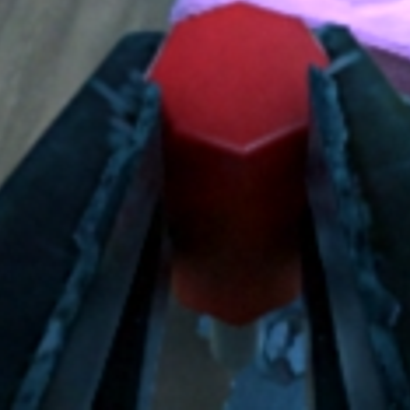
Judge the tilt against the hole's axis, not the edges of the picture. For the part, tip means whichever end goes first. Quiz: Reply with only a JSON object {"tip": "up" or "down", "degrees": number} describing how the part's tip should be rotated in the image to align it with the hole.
{"tip": "up", "degrees": 22}
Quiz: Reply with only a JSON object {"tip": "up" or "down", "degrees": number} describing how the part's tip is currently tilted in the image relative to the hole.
{"tip": "down", "degrees": 22}
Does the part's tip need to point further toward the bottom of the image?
No
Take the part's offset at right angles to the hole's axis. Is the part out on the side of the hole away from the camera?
No
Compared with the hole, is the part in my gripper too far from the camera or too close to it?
It's too close to the camera.
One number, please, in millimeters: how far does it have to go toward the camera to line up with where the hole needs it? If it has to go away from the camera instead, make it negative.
-1.2 mm
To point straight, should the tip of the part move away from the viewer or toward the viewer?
toward
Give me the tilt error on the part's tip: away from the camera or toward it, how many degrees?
Away from the camera, 20°
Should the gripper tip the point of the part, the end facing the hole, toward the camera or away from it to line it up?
Toward the camera
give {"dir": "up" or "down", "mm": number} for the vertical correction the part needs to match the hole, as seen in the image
{"dir": "up", "mm": 4.1}
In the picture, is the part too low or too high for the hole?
It's too low in the picture.
